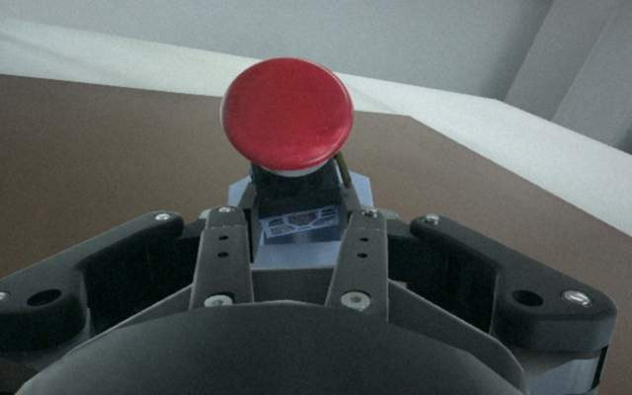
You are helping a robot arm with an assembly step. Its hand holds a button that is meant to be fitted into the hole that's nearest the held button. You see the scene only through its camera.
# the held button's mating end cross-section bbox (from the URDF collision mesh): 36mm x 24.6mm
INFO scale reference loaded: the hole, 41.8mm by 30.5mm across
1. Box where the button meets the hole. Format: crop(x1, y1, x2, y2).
crop(130, 10, 400, 280)
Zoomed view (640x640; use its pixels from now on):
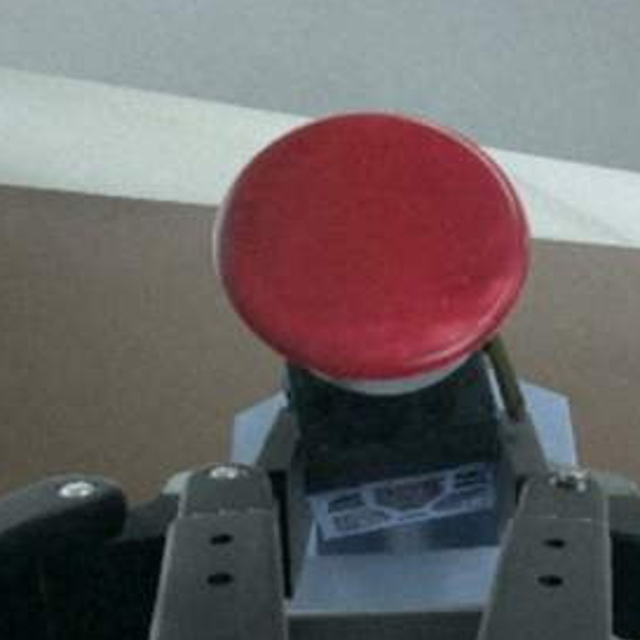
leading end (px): (400, 473)
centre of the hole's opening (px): (402, 486)
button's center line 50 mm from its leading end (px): (380, 344)
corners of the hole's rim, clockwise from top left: (304, 432), (498, 421), (511, 546), (297, 557)
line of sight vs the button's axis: 23°
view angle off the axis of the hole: 32°
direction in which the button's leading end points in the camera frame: [0.02, 0.42, 0.91]
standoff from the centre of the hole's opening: 4 mm
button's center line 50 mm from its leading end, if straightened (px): (377, 299)
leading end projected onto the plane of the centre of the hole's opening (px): (401, 485)

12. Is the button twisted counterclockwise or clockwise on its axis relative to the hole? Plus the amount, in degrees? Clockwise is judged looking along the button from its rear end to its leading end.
counterclockwise, 9°

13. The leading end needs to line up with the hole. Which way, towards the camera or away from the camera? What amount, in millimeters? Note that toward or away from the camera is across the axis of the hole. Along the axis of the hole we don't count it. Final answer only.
0 mm

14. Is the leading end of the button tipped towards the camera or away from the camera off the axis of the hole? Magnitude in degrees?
away, 10°

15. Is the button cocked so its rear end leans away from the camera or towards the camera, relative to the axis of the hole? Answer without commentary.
towards

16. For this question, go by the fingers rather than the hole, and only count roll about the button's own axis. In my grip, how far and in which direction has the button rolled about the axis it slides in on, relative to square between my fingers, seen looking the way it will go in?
10° counterclockwise

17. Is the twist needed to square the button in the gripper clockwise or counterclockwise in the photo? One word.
clockwise
